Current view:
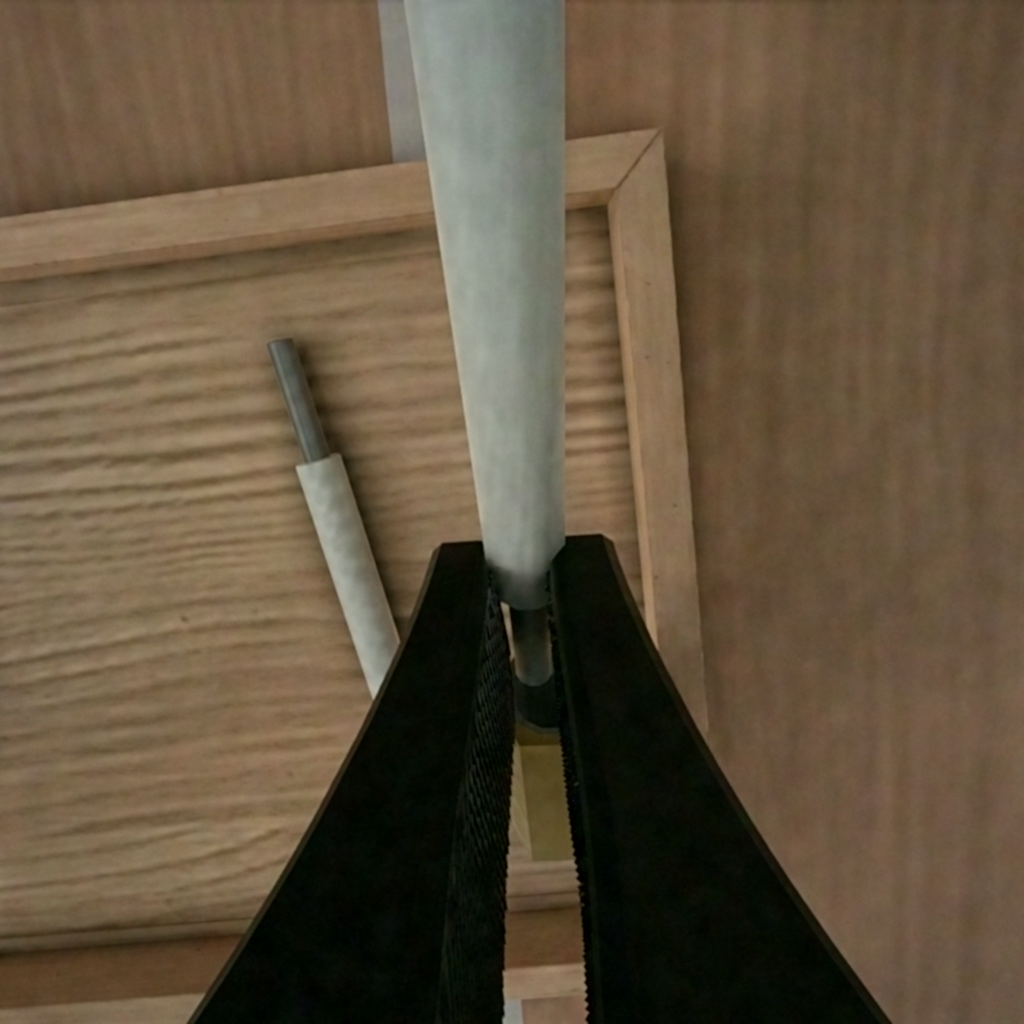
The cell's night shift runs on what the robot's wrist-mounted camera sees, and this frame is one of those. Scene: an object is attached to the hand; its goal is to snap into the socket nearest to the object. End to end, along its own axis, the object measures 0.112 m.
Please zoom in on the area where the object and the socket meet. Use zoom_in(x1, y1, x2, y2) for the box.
zoom_in(340, 420, 680, 760)
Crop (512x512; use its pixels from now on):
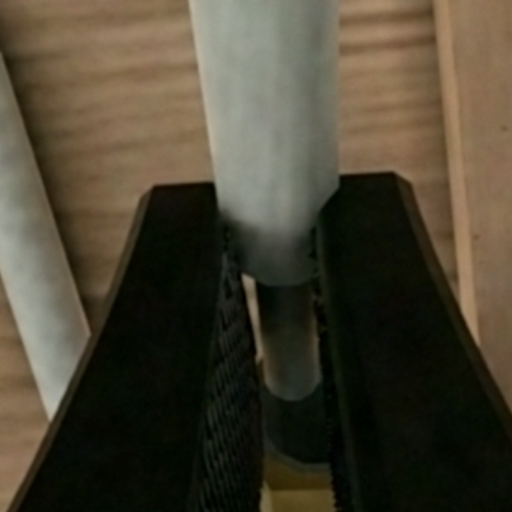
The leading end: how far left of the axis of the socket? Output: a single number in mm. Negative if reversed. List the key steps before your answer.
Leading end at [292, 377], socket at [317, 413]
Gap along the axis ≈ 6.0 mm
Pushed straight in, it lands at [294, 412]
Its miss has a component of 22.4 px left
Scale that way ≈ 11.05 px/mm
Offset = 22.4 / 11.05 = 2.0 mm
Answer: 2.0
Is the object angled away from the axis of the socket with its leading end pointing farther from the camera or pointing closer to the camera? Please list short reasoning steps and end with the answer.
Leading end at [292, 377]
30 mm back along its center line: [277, 173]
If it were straight, that would be at [274, 137]
The difference has a component of 34.2 px closer to the camera
At about 10.9 px/mm, that's 34.2 / 10.9 = 3.1 mm
Its rear end leans asin(3.1 / 30) = 6° that way, so its leading end points farther from the camera
Answer: farther
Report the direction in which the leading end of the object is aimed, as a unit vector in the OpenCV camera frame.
[0.06, 0.61, 0.79]
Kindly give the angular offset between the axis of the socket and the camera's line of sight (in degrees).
30
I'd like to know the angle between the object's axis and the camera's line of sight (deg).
26
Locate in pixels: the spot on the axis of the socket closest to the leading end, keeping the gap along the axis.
[315, 377]
